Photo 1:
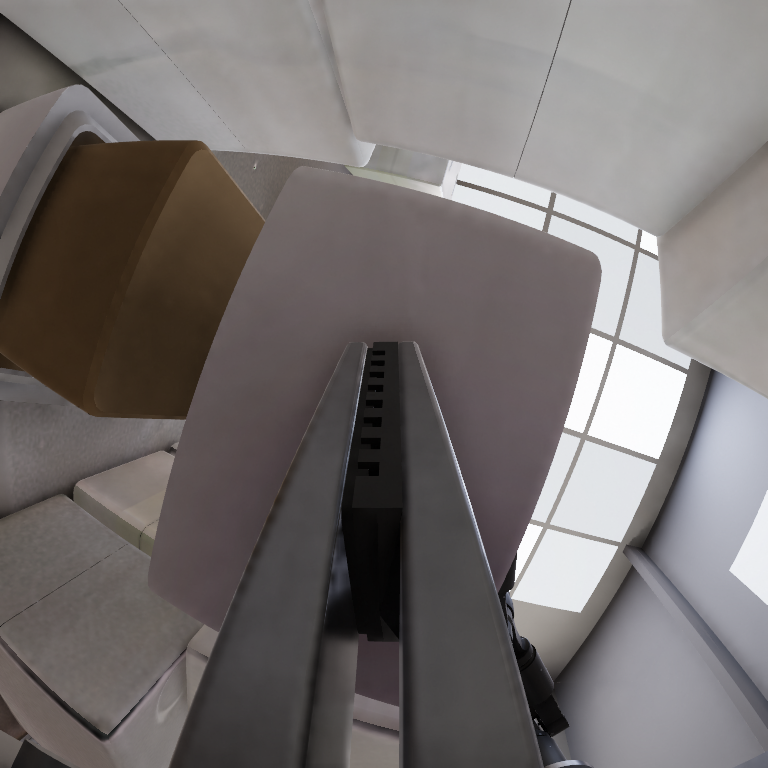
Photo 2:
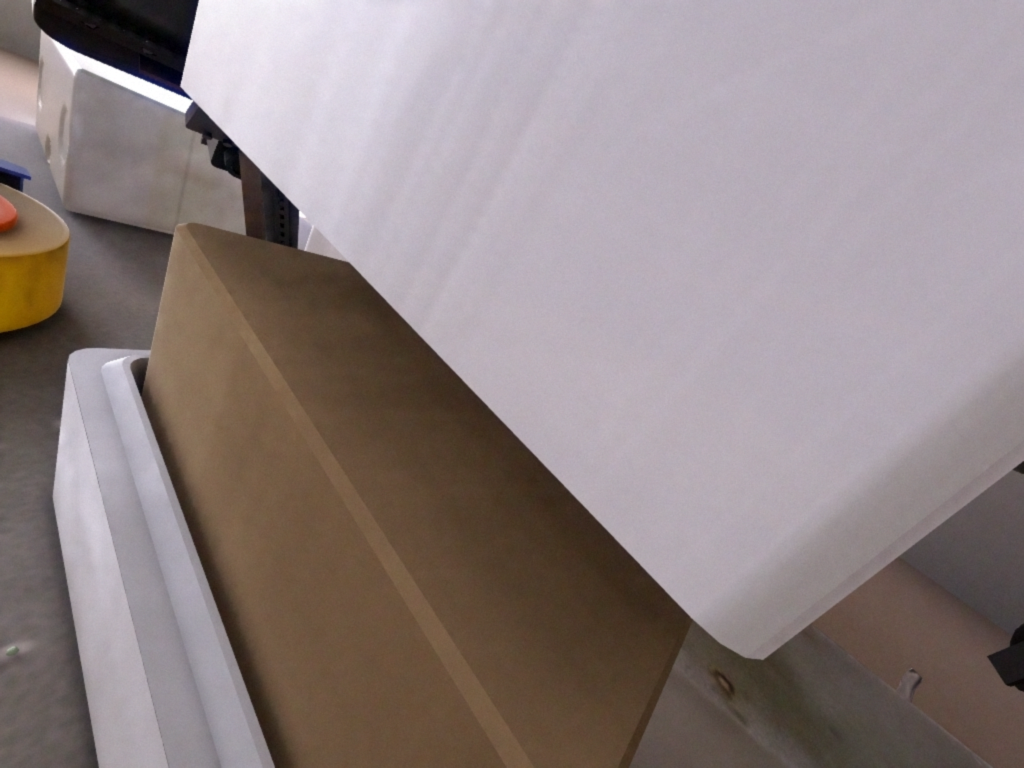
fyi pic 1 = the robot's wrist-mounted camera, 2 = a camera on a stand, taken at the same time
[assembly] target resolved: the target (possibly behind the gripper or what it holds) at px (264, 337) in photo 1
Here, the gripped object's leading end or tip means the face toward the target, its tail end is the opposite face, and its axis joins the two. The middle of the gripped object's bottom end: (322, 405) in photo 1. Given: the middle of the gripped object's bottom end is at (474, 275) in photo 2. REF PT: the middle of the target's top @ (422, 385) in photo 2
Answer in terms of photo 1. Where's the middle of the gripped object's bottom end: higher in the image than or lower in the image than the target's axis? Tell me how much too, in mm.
21.5 mm lower

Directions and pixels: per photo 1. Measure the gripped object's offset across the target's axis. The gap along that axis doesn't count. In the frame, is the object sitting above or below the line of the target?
Below

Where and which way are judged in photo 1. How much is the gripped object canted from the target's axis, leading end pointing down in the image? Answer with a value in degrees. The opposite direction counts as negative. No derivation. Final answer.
-1.5

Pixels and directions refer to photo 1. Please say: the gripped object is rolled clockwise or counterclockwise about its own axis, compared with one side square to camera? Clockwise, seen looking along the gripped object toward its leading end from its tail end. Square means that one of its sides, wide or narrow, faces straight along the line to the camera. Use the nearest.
counterclockwise

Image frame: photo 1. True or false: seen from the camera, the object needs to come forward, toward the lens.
True

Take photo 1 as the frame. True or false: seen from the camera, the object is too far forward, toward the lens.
False
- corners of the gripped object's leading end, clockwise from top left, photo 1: (302, 152), (385, 340), (332, 482), (143, 600)
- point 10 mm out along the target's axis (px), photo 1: (283, 343)
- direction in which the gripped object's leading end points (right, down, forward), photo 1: [-0.93, -0.34, 0.12]
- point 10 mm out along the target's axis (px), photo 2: (436, 359)
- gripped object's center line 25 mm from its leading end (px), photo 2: (511, 207)
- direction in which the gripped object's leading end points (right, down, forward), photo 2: [-0.51, 0.79, 0.34]
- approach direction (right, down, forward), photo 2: [-0.49, 0.79, 0.36]
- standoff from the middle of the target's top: 31.7 mm
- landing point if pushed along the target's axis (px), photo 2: (435, 351)
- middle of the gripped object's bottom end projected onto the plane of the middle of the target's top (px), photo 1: (266, 384)

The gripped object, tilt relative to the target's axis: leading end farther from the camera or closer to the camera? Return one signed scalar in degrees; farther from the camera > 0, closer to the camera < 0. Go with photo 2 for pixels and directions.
-1.0
